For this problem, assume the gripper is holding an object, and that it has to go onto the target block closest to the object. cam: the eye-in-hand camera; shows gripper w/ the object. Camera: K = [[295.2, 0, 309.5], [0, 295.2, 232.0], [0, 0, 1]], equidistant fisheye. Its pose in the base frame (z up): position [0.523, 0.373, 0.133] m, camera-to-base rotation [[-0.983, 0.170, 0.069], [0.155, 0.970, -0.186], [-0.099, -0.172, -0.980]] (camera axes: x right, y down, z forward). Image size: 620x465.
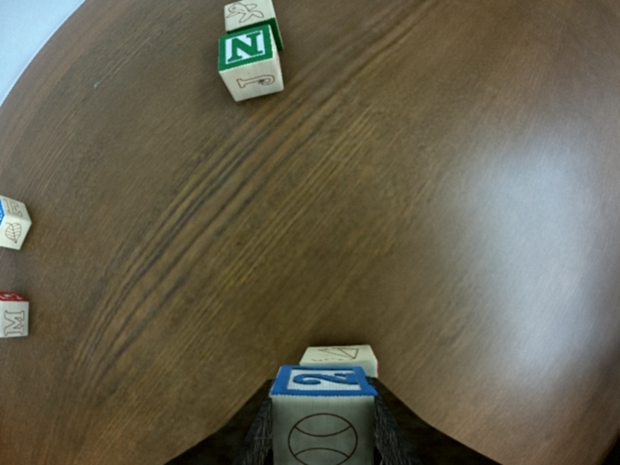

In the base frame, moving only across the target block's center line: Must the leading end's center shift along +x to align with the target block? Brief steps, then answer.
Move right ≈ 6.6 mm, along [-0.97, 0.22, 0.00]
Move farther from the camera ≈ -0.9 mm, along [0.22, 0.97, 0.00]
x: 6.6 × -0.97 + -0.9 × 0.22 = -6.6 mm
=> no
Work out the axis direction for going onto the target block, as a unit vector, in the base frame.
[0.00, 0.00, -1.00]
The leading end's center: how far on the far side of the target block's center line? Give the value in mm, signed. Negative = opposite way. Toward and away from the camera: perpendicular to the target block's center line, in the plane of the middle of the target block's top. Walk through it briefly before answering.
Leading end at (320,402), target block at (338,398)
Gap along the axis ≈ 2.8 mm
Pushed straight on, it lands at (321,399)
Its miss has a component of 2.1 px farther from the camera
Scale that way ≈ 2.32 px/mm
Offset = 2.1 / 2.32 = 0.9 mm
=> +0.9
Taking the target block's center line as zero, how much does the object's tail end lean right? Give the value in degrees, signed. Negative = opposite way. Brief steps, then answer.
Leading end at (320,402)
30 mm back along its center line: (322,442)
If it were straight, that would be at (313,441)
The difference has a component of 9.1 px right
At about 3.61 px/mm, that's 9.1 / 3.61 = 2.5 mm
Its tail end leans asin(2.5 / 30) = 5° that way, so its leading end points left
=> +5
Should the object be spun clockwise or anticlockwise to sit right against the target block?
anticlockwise
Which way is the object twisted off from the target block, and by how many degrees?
Clockwise, 3°
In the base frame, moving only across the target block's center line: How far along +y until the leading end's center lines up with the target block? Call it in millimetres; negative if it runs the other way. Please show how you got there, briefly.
Move right ≈ 6.6 mm, along [-0.97, 0.22, 0.00]
Move farther from the camera ≈ -0.9 mm, along [0.22, 0.97, 0.00]
y: 6.6 × 0.22 + -0.9 × 0.97 = 0.6 mm
=> +0.6
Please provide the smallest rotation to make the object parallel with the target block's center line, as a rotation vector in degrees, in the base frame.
[1, 5, 0]
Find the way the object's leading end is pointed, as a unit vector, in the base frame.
[0.08, -0.02, -1.00]
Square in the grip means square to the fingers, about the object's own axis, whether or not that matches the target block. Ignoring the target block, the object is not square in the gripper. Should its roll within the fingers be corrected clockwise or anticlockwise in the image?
Anticlockwise
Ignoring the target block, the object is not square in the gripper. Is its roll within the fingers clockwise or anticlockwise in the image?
Clockwise
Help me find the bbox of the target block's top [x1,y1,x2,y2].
[297, 360, 378, 432]
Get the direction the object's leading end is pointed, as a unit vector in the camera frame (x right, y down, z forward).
[0.02, 0.17, 0.99]
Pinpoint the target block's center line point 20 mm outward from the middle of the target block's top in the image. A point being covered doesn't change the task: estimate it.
(338,421)
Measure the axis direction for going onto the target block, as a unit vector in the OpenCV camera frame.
[0.10, 0.17, 0.98]
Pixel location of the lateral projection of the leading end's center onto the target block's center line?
(338,401)
